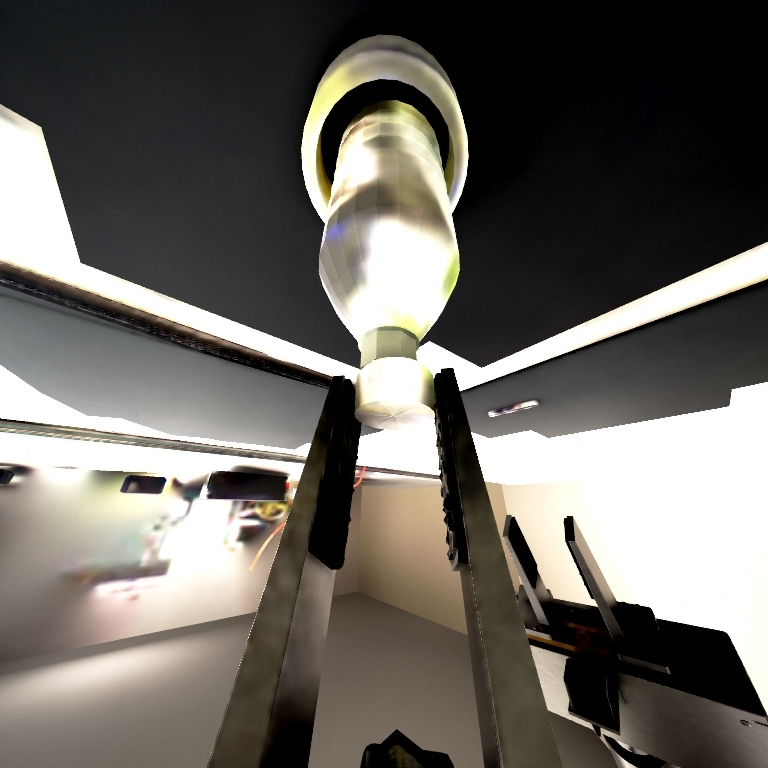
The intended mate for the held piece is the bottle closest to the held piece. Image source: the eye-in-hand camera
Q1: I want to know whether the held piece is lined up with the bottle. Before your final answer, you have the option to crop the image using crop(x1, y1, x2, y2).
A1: crop(340, 320, 460, 440)
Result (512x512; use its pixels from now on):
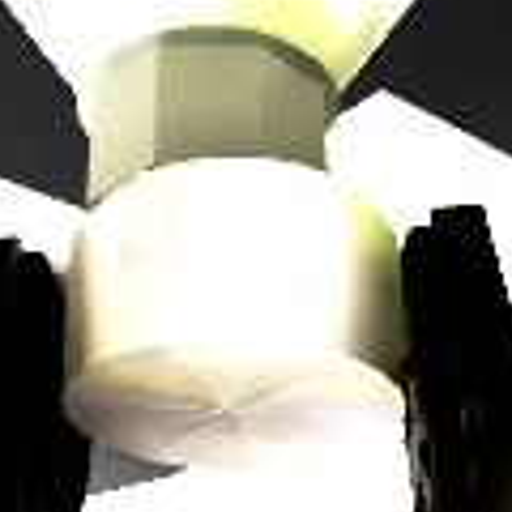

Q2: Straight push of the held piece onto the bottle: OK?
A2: No. Swing the held piece's tail end 3 degrees further from the camera, pivoting on its leading end. Move the held piece 2.3 mm to the left and 3.4 mm further from the camera. Then push it straight on.
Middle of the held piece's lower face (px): (234, 241)
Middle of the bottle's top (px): (209, 227)
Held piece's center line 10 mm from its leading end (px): (233, 343)
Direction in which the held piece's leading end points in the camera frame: [0.03, -0.87, 0.49]
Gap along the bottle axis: 3.4 mm
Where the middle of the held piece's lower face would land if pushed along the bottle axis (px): (234, 208)
